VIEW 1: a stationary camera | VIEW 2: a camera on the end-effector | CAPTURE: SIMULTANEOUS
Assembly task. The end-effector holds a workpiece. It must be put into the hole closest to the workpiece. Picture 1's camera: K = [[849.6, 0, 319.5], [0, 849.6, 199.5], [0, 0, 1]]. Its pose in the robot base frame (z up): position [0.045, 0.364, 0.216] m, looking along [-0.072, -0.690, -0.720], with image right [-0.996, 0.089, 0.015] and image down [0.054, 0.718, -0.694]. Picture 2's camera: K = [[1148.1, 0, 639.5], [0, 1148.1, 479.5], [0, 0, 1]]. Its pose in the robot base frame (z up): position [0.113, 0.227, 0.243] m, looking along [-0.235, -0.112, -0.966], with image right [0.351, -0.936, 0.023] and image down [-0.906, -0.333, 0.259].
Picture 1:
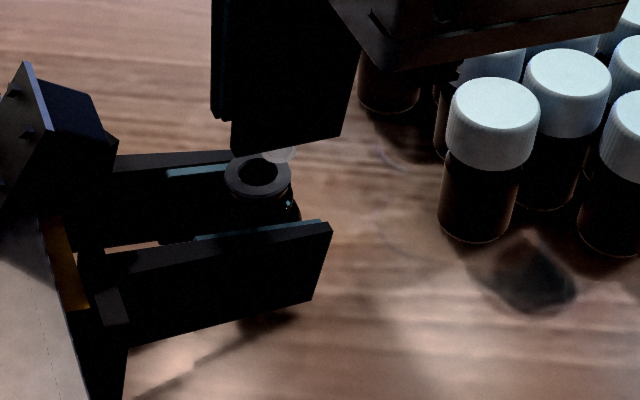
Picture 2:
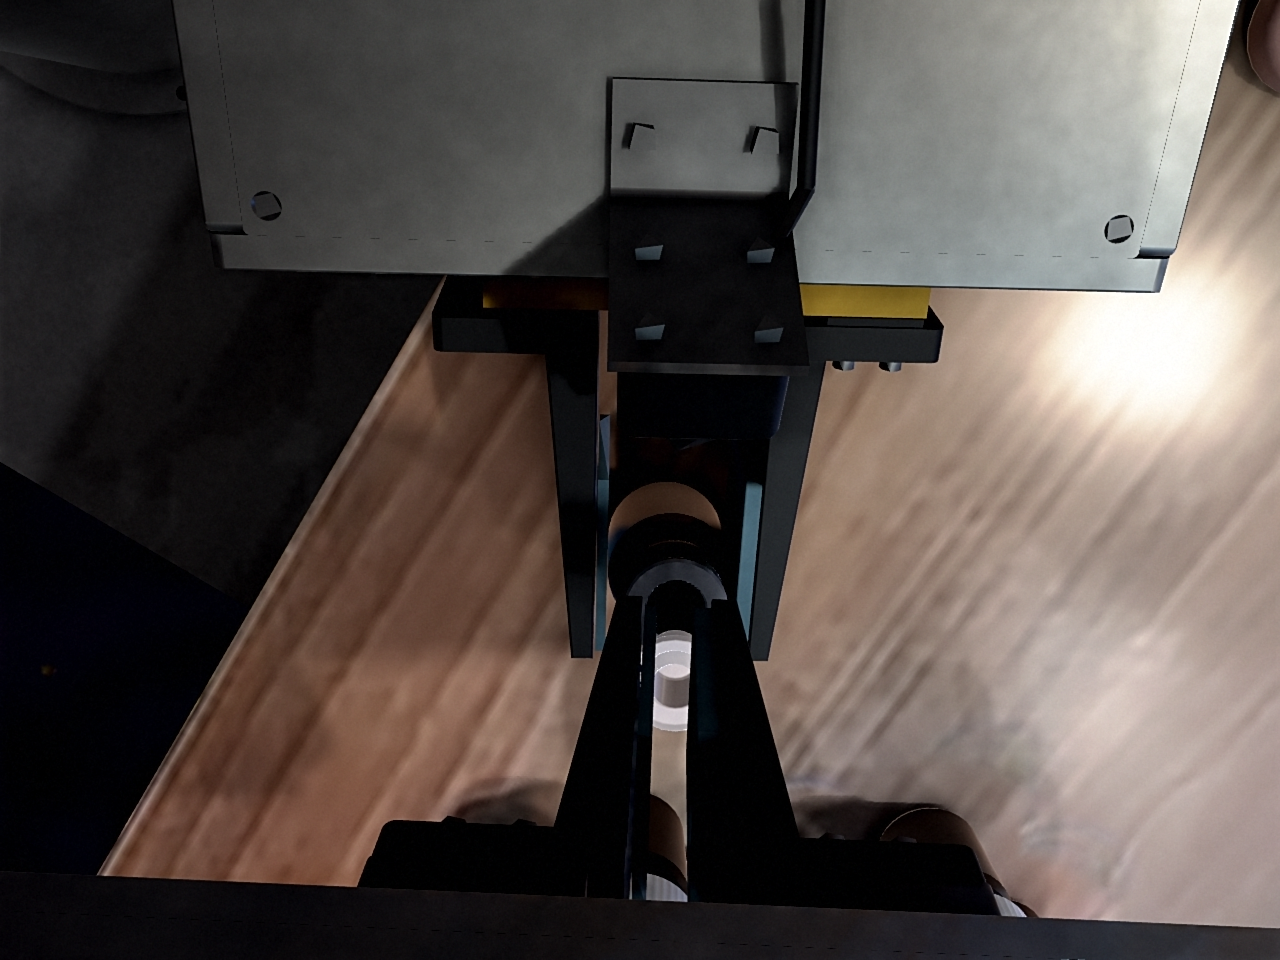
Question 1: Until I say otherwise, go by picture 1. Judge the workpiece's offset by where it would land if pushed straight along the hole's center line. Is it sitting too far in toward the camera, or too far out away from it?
Too far out away from it

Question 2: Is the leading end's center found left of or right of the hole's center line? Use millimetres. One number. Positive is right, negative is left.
6

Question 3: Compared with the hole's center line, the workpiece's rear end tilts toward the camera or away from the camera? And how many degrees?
Toward, 3 degrees

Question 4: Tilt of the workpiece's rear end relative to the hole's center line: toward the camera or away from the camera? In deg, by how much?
Toward, 3 degrees

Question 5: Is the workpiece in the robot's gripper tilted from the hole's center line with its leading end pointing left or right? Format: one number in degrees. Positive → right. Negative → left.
-2
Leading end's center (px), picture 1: (278, 150)
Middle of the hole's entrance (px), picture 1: (257, 172)
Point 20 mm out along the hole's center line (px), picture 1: (254, 118)
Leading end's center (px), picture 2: (675, 655)
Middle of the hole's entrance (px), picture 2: (676, 609)
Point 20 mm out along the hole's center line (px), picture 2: (682, 654)
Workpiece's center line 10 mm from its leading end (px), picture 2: (675, 680)
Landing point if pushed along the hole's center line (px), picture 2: (673, 642)
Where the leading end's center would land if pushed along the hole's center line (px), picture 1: (278, 166)
